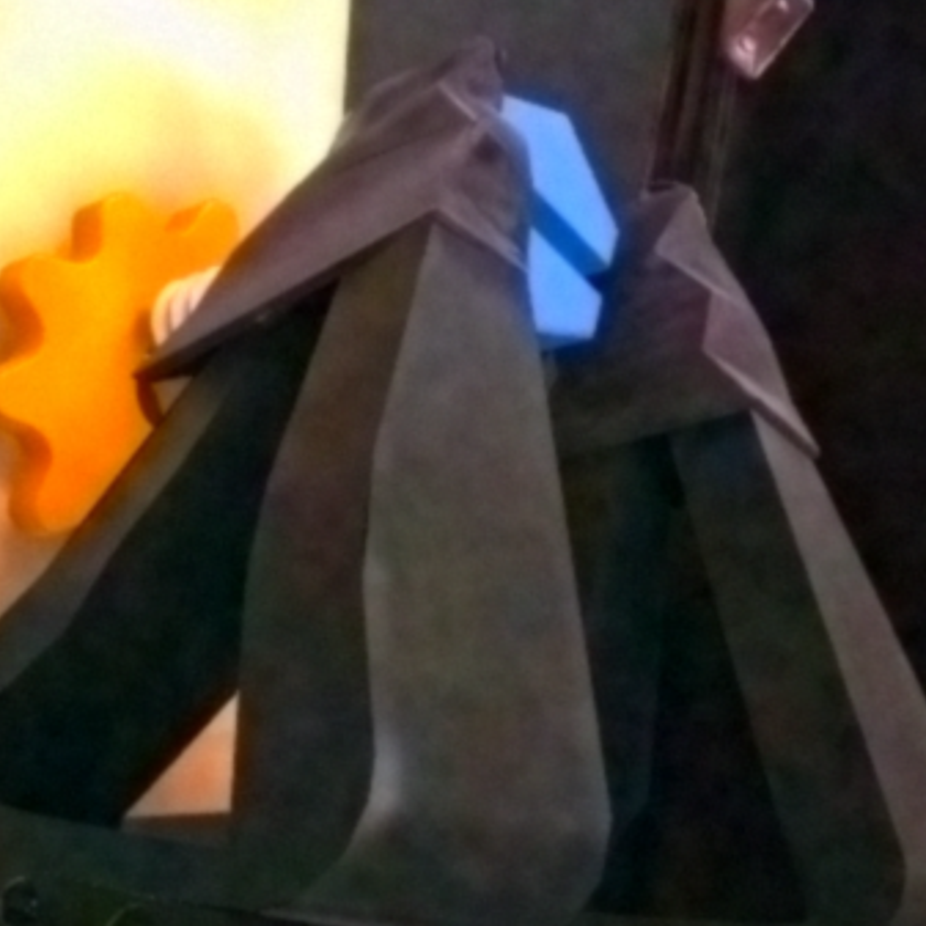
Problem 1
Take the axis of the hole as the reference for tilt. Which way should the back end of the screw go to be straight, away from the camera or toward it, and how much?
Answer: Toward the camera, 7 degrees.
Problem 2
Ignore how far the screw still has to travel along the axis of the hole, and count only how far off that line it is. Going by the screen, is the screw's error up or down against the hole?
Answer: The error is up on the screen.
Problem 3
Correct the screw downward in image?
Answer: Yes
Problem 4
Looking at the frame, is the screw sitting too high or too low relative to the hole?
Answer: Too high
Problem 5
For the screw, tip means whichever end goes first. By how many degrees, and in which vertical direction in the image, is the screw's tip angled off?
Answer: 3° down
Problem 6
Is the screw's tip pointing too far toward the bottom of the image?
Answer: Yes
